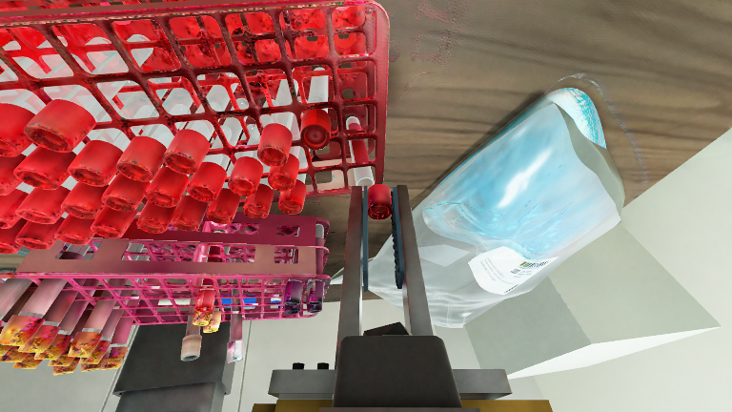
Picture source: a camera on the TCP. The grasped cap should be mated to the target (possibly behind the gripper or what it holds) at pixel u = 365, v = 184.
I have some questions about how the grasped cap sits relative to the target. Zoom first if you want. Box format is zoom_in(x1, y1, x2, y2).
zoom_in(310, 140, 410, 240)
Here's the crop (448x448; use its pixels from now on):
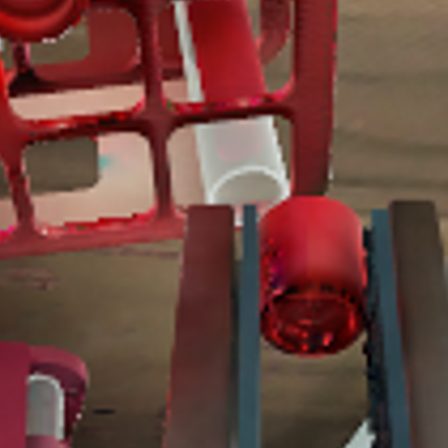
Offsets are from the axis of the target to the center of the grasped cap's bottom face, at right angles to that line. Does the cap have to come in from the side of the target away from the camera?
Yes
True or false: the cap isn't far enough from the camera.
False
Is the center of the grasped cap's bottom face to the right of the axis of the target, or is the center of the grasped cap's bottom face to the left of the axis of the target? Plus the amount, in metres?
0.0069 m right
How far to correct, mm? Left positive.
6.9 mm
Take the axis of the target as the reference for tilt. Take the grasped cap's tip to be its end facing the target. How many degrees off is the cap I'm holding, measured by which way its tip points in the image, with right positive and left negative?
9°
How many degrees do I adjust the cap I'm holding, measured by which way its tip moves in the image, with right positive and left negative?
-9°
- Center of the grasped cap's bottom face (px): (309, 232)
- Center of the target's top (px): (248, 197)
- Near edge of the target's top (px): (240, 167)
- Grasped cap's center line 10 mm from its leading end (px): (311, 288)
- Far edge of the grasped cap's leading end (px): (316, 268)
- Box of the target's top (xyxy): [207, 166, 289, 227]
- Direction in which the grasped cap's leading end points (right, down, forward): [0.00, -0.75, 0.66]
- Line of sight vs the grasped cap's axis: 46°
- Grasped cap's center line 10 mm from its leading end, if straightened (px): (322, 287)
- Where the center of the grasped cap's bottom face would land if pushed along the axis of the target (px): (302, 204)
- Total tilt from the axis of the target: 9°
